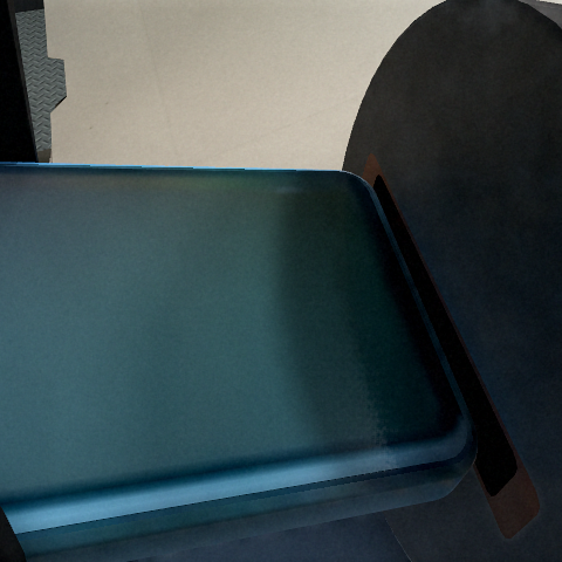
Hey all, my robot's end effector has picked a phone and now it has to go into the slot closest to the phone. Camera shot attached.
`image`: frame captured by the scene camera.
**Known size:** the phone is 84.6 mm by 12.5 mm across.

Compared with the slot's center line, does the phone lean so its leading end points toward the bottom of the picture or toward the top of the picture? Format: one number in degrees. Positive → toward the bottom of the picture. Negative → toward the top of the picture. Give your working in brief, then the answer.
Leading end at [412, 306]
50 mm back along its center line: [183, 321]
If it were straight, that would be at [184, 323]
The difference has a component of 1.4 px toward the top of the picture
At about 5.09 px/mm, that's 1.4 / 5.09 = 0.3 mm
Its back end leans asin(0.3 / 50) = 0° that way
So: 0

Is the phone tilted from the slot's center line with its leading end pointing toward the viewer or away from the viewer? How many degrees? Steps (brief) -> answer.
Leading end at [412, 306]
50 mm back along its center line: [183, 321]
If it were straight, that would be at [184, 323]
The difference has a component of 0.5 px away from the viewer
At about 0.53 px/mm, that's 0.5 / 0.53 = 0.9 mm
Its back end leans asin(0.9 / 50) = 1° that way, so its leading end points toward the viewer
So: Toward, 1°

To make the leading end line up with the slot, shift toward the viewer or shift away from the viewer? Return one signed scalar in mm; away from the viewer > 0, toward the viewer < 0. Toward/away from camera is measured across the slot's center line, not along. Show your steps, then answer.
Leading end at [412, 306], slot at [426, 310]
Gap along the axis ≈ 4.1 mm
Pushed straight in, it lands at [428, 305]
Its miss has a component of 2.7 px toward the viewer
Scale that way ≈ 2.04 px/mm
Offset = 2.7 / 2.04 = 1.3 mm
So: 1.3
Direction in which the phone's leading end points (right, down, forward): [0.93, -0.04, 0.37]
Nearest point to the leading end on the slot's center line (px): [410, 311]
